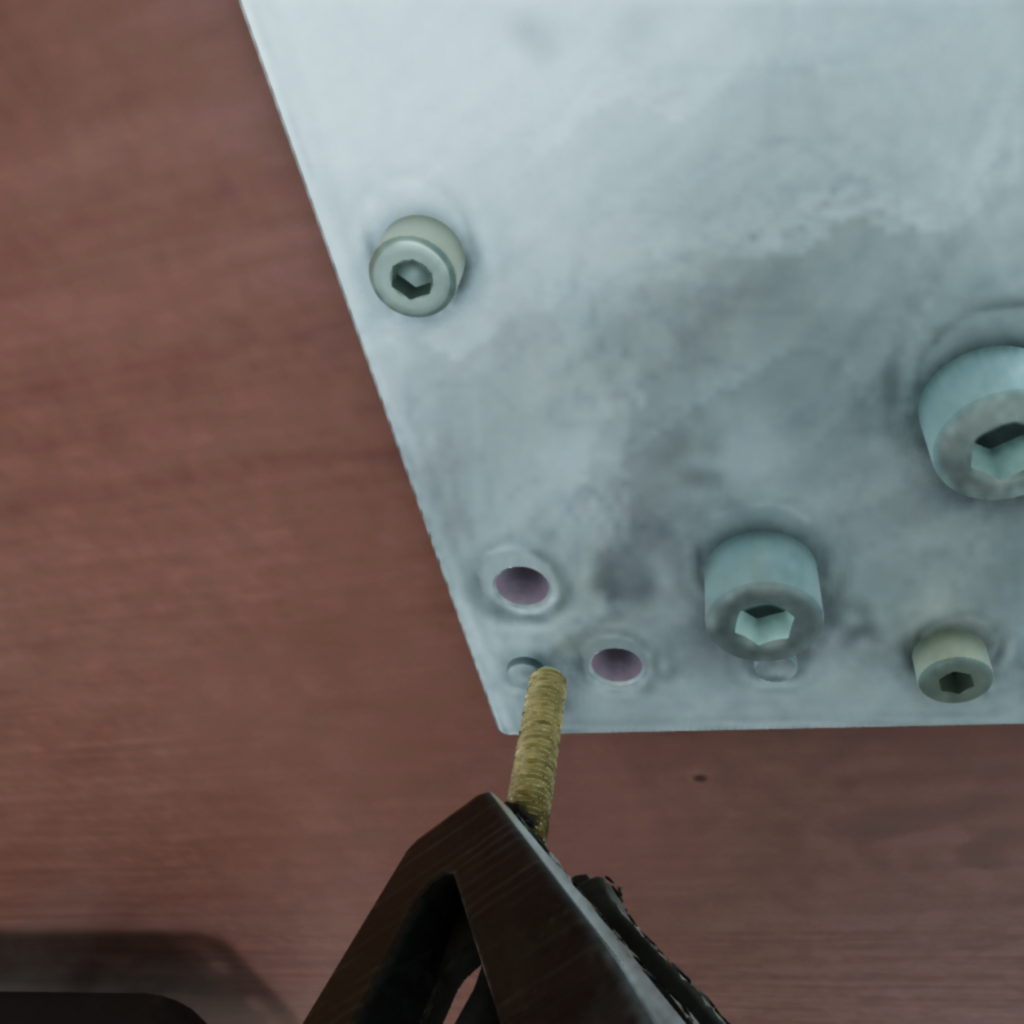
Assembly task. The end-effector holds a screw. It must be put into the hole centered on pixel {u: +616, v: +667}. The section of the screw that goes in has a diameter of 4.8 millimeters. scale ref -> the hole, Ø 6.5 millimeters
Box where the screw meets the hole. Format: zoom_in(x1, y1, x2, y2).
zoom_in(350, 570, 680, 900)
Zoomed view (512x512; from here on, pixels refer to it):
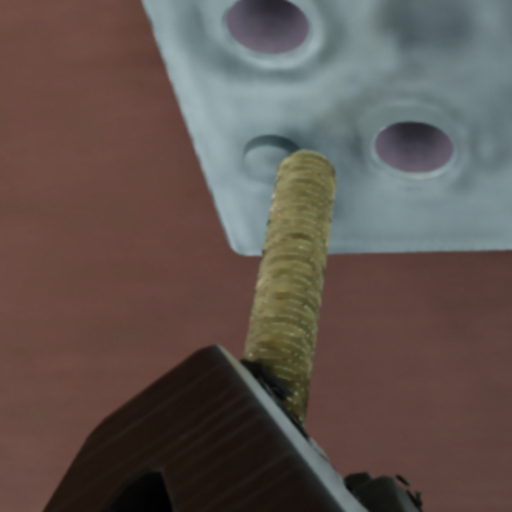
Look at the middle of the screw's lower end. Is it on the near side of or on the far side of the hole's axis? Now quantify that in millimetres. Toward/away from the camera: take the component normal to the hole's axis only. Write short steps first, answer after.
Leading end at (307, 166), hole at (413, 150)
Gap along the axis ≈ 3.5 mm
Pushed straight in, it lands at (312, 134)
Its miss has a component of 5.0 px to the near side
Scale that way ≈ 7.91 px/mm
Offset = 5.0 / 7.91 = 0.6 mm
Final answer: 0.6 mm to the near side
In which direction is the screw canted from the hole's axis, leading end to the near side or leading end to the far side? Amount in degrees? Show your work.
If it were straight, the screw would be seen about 51° from end-on
It's seen about 39° from end-on
Its rear end leans 51 - 39 = 12° to the near side, so its leading end points to the far side
Final answer: 12° to the far side
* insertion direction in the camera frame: [0.13, -0.65, 0.75]
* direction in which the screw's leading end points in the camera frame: [0.13, -0.48, 0.87]
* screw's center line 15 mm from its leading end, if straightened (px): (286, 323)
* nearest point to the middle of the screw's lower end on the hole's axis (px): (411, 183)
